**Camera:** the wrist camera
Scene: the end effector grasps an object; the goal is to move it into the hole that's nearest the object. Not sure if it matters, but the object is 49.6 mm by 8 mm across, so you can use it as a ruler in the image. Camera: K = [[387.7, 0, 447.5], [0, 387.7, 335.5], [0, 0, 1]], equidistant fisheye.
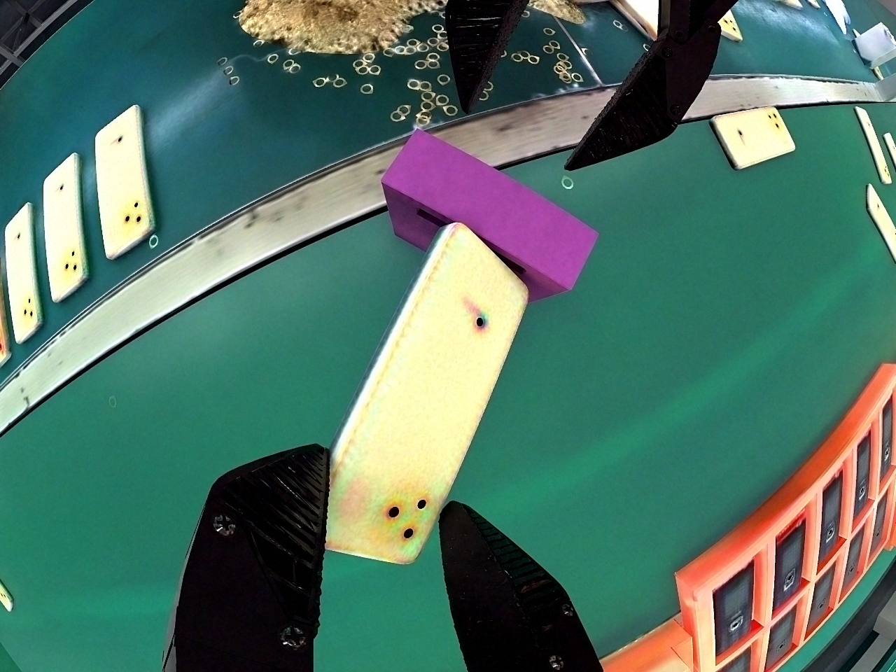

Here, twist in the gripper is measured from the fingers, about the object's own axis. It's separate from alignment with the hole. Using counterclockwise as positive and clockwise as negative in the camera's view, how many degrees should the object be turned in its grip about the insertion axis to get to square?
+14°

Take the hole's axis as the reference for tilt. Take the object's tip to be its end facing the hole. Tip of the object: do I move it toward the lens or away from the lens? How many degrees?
Toward the lens, 15°

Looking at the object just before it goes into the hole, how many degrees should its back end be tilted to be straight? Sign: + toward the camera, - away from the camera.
-15°

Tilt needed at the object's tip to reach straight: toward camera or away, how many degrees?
Toward, 15°

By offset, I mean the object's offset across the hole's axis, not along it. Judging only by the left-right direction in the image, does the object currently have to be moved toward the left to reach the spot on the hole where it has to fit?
Yes

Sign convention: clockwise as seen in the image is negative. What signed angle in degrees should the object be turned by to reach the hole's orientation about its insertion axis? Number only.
32

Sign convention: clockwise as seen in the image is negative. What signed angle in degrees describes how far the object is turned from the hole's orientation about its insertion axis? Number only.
-32

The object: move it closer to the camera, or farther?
Farther

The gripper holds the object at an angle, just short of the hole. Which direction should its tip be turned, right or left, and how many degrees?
Right, 4 degrees

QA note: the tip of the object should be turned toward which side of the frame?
Right
